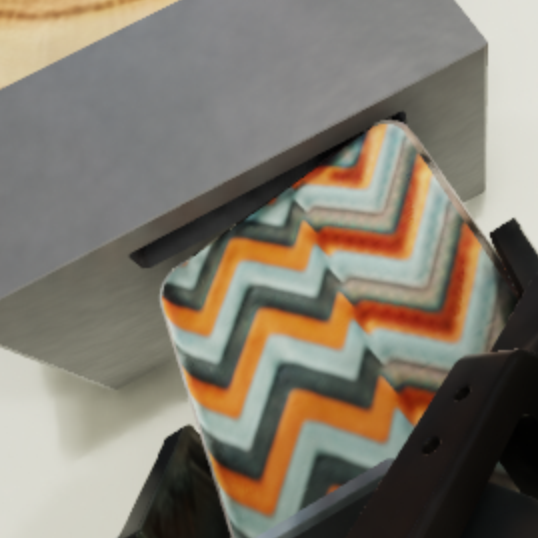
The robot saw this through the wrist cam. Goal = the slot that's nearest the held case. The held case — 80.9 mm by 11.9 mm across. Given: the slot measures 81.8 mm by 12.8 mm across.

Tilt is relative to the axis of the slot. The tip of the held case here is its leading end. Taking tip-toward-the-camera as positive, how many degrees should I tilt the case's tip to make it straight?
7 degrees
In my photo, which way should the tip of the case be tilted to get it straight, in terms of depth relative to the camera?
Toward the camera
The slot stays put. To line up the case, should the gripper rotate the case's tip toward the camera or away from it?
Rotate the tip 7° toward the camera.
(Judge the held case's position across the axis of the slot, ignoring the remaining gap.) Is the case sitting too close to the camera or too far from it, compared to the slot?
Too far
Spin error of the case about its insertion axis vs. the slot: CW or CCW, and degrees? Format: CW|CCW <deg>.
CCW 14
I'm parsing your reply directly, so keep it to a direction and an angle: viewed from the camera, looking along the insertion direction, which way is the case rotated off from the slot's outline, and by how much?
counterclockwise 14°
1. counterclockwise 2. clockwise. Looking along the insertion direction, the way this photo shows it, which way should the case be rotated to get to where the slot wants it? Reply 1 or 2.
2
